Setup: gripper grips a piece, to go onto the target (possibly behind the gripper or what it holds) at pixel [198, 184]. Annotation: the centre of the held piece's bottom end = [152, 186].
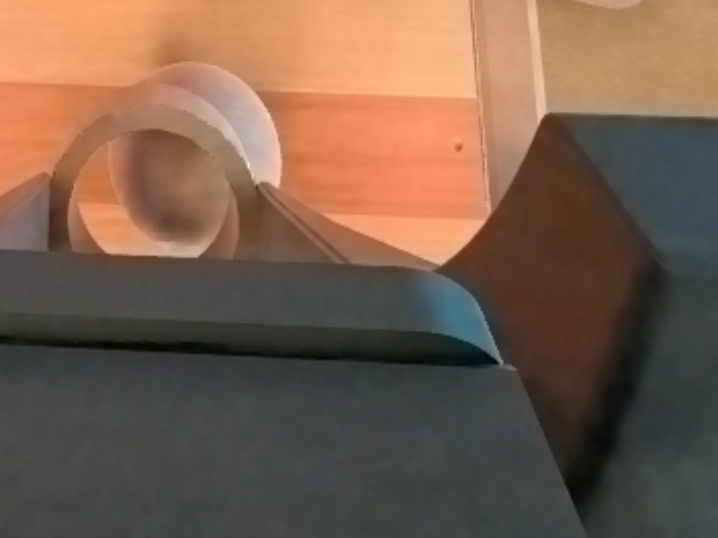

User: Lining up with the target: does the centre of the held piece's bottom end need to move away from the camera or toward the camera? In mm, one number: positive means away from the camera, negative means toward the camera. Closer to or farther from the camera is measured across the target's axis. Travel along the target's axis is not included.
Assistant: +1
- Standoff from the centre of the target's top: 3 mm
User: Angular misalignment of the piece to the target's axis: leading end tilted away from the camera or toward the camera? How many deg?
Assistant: Toward, 2°
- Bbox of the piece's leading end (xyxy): [55, 83, 251, 294]
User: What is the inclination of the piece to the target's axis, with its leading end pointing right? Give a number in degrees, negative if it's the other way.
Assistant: 0
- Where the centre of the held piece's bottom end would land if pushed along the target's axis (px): [152, 181]
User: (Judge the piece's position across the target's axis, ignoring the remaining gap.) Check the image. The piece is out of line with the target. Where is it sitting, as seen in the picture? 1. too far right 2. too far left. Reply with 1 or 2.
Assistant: 2
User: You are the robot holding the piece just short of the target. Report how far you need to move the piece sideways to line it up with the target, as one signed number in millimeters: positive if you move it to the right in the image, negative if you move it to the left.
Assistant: +10 mm
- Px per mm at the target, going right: 4.7
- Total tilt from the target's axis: 2°
